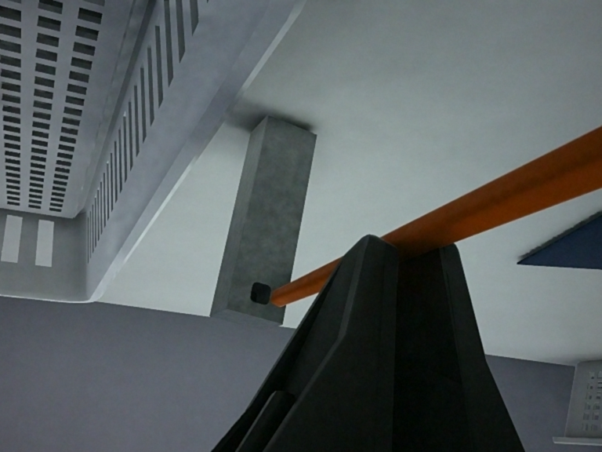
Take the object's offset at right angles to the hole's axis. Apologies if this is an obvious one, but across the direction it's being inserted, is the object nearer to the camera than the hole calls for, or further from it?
nearer
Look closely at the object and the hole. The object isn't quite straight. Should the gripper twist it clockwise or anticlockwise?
anticlockwise
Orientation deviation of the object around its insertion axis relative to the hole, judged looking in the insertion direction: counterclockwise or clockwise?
clockwise
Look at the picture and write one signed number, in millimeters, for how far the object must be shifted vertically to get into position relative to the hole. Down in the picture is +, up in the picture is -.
-3.2 mm
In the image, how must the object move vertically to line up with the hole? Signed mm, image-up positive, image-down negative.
+3.2 mm
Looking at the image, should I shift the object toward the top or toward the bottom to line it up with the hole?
Shift it toward the top of the image.
